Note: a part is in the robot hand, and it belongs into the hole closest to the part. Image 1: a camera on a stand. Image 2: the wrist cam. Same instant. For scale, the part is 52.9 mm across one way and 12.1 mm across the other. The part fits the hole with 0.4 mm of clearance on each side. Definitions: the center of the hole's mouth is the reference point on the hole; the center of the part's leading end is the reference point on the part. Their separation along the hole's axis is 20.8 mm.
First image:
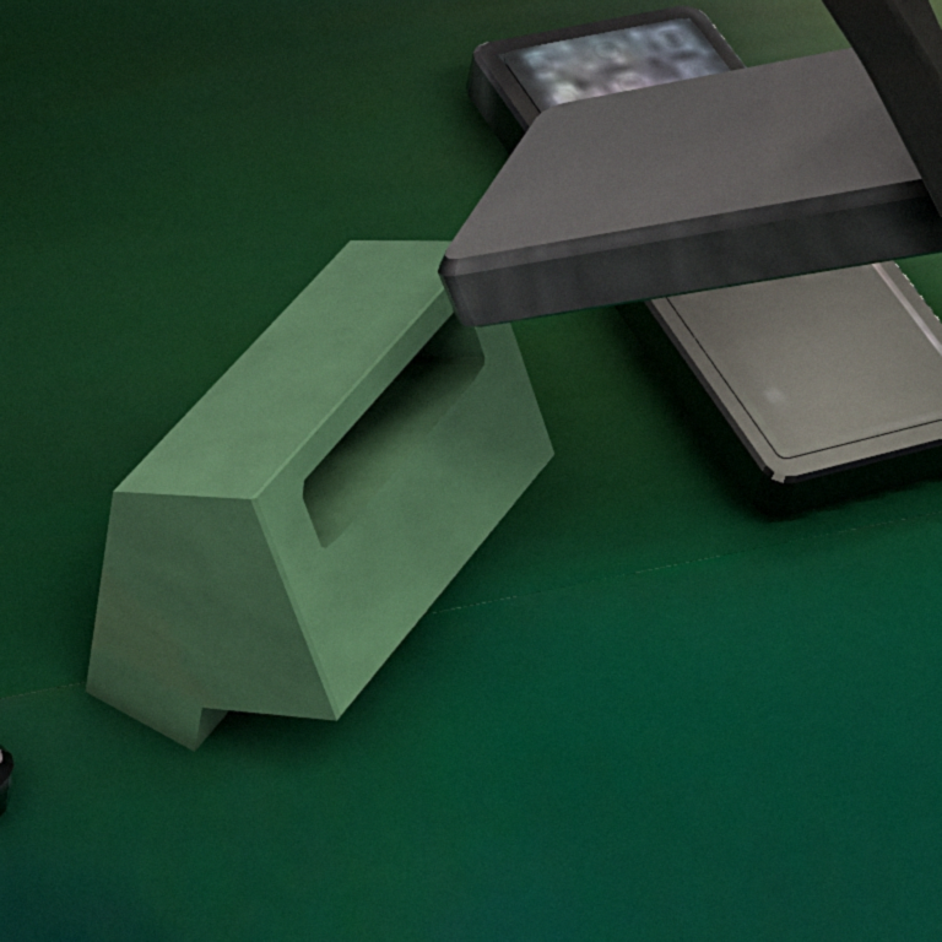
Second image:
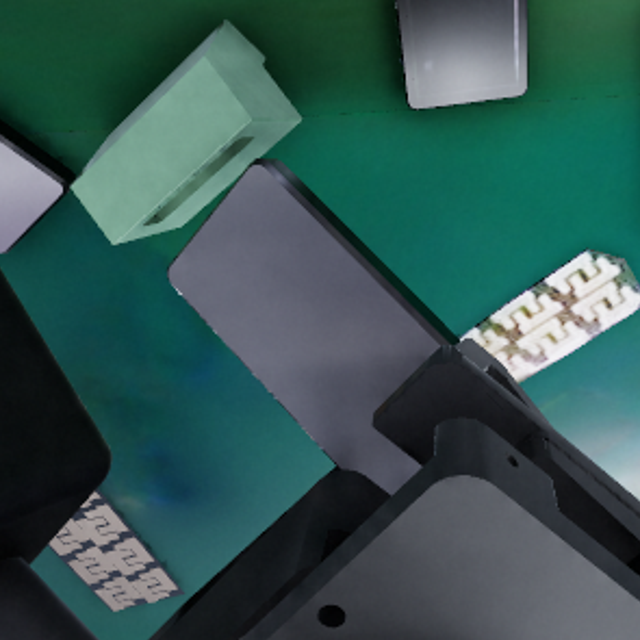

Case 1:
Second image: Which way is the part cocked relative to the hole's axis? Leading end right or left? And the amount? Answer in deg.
Left, 6°

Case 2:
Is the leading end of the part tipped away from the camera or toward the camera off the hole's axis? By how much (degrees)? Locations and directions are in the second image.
Away, 9°

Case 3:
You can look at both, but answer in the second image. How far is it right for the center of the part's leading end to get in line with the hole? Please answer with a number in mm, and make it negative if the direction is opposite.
+1.5

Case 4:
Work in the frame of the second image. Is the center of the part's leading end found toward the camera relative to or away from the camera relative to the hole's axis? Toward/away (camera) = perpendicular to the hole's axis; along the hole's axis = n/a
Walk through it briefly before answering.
The second image: leading end at (216, 213), hole at (198, 182)
The first image: leading end at (496, 215), hole at (396, 423)
Let g be the gap along the axis, d the offset away from the second image's camera, and s the offset to the right in the second image
s ≈ -1.5 mm
In the second image it looks 11.3 mm out along the axis: 0.96 g + 0.26 d = 11.3
In the first image it looks -32.9 mm across the axis (down is positive): 0.99 d - 0.1 s = -32.9
Solving: g = 20.8 mm, d = -33.4 mm
So: Toward

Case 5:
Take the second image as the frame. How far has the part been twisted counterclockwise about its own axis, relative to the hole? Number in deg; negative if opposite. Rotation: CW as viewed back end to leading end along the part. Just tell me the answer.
-1
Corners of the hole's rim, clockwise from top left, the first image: (464, 299), (487, 364), (324, 554), (298, 486)
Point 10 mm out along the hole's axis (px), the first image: (447, 425)
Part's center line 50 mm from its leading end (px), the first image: (790, 163)
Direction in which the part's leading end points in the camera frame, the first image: [-0.87, 0.12, 0.47]
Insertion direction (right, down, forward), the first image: [-0.83, -0.04, 0.56]
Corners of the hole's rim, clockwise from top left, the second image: (140, 227), (239, 137), (256, 136), (161, 222)
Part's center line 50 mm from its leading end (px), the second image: (323, 326)
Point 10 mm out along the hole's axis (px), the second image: (214, 203)
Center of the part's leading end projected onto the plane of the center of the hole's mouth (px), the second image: (177, 162)
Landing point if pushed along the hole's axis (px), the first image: (387, 215)

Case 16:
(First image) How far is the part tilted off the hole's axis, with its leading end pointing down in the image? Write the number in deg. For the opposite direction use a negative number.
+9

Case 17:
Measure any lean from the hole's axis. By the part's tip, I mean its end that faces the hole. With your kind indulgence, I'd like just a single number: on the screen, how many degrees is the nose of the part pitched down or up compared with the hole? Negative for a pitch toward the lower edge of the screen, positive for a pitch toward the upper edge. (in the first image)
-9°
